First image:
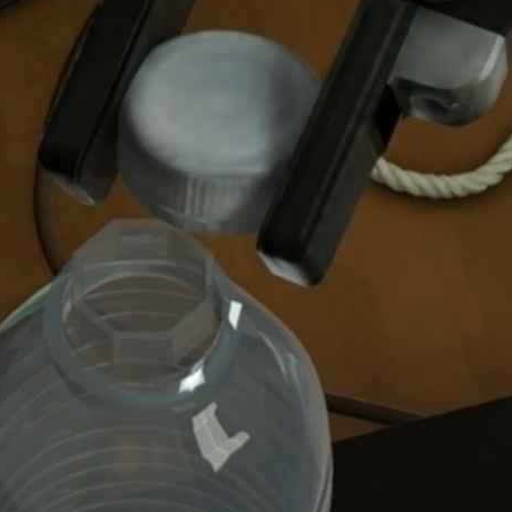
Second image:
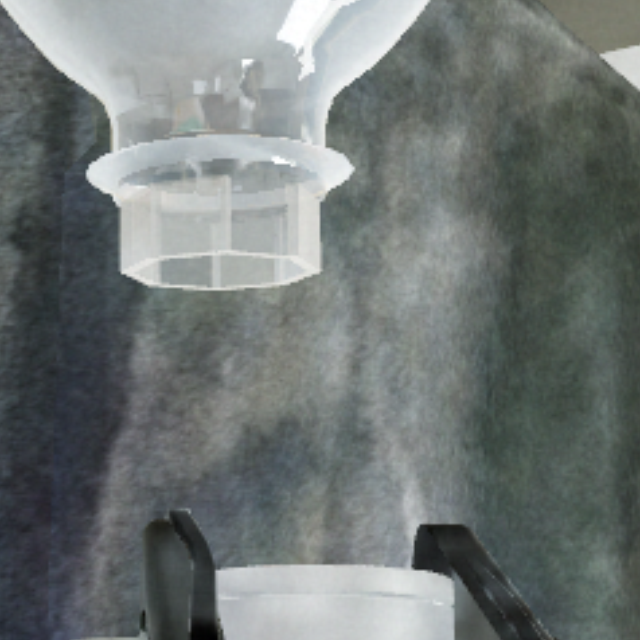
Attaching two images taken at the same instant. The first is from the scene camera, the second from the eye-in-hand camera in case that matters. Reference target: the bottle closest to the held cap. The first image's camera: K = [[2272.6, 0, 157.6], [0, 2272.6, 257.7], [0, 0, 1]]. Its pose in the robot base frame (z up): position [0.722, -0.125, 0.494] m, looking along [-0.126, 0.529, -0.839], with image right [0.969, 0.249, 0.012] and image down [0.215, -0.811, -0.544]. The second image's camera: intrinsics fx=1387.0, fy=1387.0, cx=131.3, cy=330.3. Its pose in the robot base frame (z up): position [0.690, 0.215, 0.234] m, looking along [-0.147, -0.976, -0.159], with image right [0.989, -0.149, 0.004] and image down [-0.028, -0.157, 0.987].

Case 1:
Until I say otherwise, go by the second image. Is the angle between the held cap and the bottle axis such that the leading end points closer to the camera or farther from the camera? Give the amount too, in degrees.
Farther, 7°
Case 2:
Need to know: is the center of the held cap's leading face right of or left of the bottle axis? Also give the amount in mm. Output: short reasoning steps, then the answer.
Leading end at (321, 579), bottle at (221, 272)
Gap along the axis ≈ 35.5 mm
Pushed straight on, it lands at (314, 269)
Its miss has a component of 92.5 px right
Scale that way ≈ 8.61 px/mm
Offset = 92.5 / 8.61 = 10.7 mm
Answer: Right, 10.7 mm
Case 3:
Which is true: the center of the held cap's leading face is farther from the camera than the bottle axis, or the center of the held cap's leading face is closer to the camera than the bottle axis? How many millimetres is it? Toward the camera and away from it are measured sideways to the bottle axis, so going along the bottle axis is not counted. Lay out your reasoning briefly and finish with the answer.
The second image: leading end at (321, 579), bottle at (221, 272)
The first image: leading end at (219, 159), bottle at (143, 278)
Let g be the gap along the axis, d the offset away from the second image's camera, and s the offset to the right in the second image
s ≈ 10.7 mm
In the second image it looks 34.6 mm out along the axis: 0.98 g + 0.2 d - 0.01 s = 34.6
In the first image it looks 16.7 mm out along the axis: 0.54 g - 0.81 d - 0.25 s = 16.7
Solving: g = 35.5 mm, d = -0.3 mm
Answer: Closer, 0.3 mm
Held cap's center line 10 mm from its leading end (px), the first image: (223, 109)
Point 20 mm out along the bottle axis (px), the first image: (144, 204)
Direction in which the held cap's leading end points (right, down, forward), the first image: [-0.04, 0.64, 0.77]
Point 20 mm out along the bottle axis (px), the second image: (224, 442)
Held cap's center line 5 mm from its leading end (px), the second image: (322, 625)
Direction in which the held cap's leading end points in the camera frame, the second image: [0.02, -0.96, 0.28]
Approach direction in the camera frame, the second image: [0.00, -0.99, 0.16]
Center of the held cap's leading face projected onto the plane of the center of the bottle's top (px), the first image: (211, 294)
